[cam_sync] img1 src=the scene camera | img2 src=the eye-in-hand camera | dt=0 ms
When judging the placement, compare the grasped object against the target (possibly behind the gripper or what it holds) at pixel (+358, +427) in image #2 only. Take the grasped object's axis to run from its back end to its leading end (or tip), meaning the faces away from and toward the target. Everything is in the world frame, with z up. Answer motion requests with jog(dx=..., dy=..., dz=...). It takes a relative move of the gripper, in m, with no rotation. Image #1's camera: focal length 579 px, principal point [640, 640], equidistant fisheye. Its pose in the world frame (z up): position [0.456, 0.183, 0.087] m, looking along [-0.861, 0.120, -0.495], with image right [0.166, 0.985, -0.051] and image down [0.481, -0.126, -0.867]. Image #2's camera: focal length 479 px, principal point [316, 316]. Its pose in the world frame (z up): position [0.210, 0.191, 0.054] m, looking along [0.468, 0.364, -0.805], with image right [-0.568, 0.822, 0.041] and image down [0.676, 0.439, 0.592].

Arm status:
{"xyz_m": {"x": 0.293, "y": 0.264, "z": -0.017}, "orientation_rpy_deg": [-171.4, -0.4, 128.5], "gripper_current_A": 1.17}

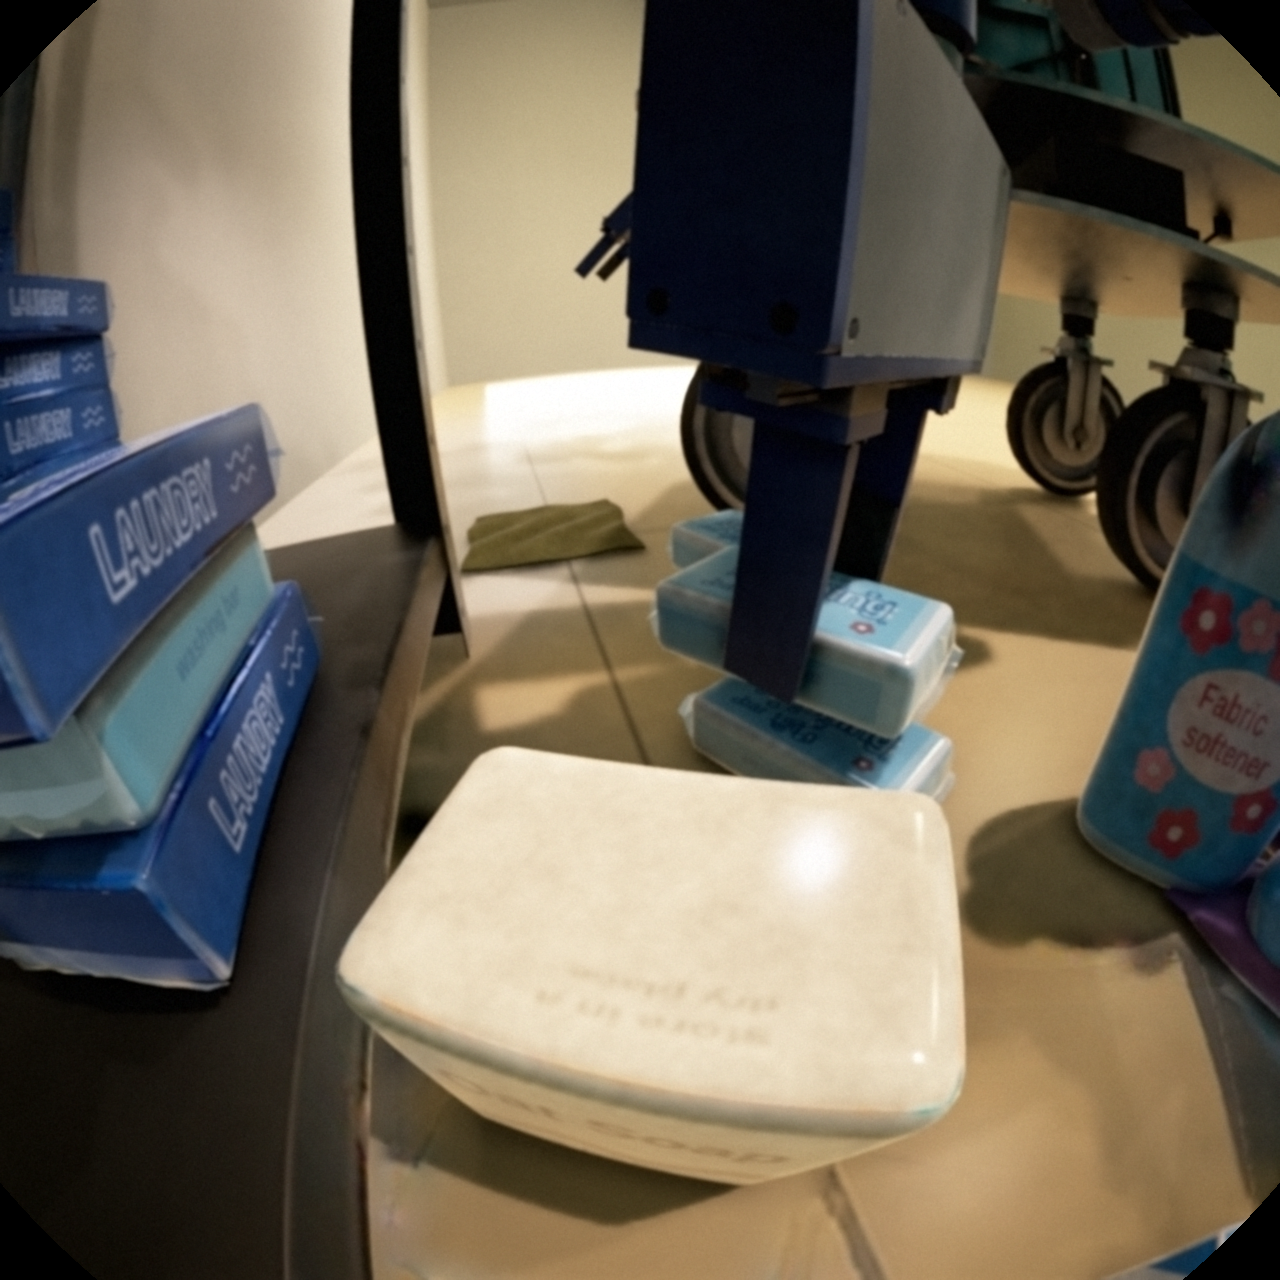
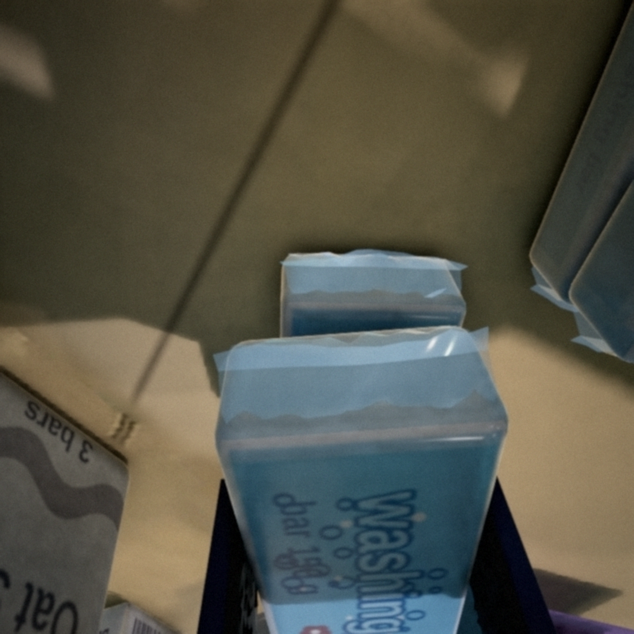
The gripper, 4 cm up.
jog(dx=0.000, dy=0.000, dz=0.040)
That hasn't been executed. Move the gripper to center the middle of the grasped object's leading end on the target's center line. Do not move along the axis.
jog(dx=0.006, dy=0.010, dz=0.000)
